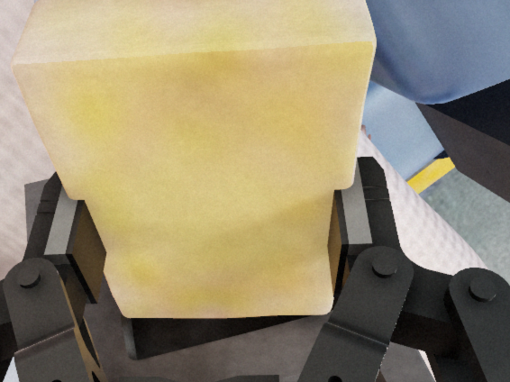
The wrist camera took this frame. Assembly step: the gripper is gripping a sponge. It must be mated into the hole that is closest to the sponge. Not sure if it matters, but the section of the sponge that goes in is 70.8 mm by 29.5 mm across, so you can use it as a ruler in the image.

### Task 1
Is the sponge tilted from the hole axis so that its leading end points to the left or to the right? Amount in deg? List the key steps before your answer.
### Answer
Leading end at (226, 283)
50 mm back along its center line: (213, 183)
If it were straight, that would be at (215, 181)
The difference has a component of 2.7 px to the left
At about 3.65 px/mm, that's 2.7 / 3.65 = 0.7 mm
Its tail end leans asin(0.7 / 50) = 1° that way, so its leading end points to the right
=> Right, 1°

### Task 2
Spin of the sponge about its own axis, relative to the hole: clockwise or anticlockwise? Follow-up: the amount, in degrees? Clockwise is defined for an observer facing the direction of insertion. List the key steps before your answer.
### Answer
Across its leading end, its midline runs from (128, 286) to (327, 281)
Matched to the hole, that would run from (128, 309) to (321, 259)
So it's rolled about 16° clockwise
=> Clockwise, 16°

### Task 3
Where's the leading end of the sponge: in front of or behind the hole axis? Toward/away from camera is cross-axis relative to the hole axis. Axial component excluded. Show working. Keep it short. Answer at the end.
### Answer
Leading end at (226, 283), hole at (228, 292)
Gap along the axis ≈ 0.9 mm
Pushed straight in, it lands at (226, 285)
Its miss has a component of 7.1 px away from the viewer
Scale that way ≈ 2.4 px/mm
Offset = 7.1 / 2.4 = 3.0 mm
=> Behind

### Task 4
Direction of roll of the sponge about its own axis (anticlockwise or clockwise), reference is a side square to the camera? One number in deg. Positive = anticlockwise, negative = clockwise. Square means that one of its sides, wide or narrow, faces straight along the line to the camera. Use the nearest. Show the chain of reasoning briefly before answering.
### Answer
Across its leading end, its midline runs from (128, 286) to (327, 281)
Square to the camera, that would run from (127, 296) to (325, 270)
So it's rolled about 7° clockwise
=> -7

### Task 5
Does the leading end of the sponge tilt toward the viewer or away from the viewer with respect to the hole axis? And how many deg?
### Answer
Away, 1°

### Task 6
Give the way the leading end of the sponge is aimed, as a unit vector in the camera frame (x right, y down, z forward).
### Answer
[0.09, 0.58, 0.81]

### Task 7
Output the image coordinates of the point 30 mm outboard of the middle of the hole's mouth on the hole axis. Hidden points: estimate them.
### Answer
(222, 237)

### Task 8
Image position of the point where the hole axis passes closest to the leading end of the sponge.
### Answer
(227, 291)
